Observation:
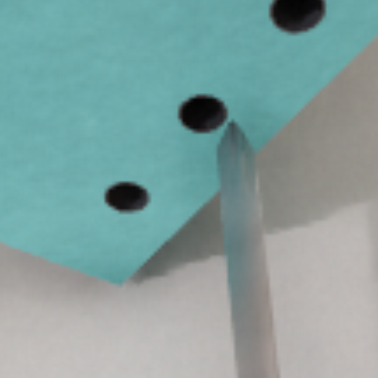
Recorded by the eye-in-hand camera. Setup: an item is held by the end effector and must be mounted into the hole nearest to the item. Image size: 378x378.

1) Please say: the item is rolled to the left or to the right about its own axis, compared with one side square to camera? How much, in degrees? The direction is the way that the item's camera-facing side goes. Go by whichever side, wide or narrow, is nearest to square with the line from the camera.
Hard to tell from this view: probably between 47.0° left and 19.0° left. I'd look again from closer, or from another side.
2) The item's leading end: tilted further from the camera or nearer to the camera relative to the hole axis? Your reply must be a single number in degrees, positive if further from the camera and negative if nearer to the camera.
1.3
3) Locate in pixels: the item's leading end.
(232, 124)
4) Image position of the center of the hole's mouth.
(202, 114)
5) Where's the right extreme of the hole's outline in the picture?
(225, 112)
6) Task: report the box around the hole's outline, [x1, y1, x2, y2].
[180, 96, 225, 131]
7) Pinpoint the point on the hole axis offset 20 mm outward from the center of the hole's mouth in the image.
(211, 223)
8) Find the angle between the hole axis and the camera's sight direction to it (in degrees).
45.8°
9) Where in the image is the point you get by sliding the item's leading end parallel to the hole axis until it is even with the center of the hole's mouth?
(231, 111)
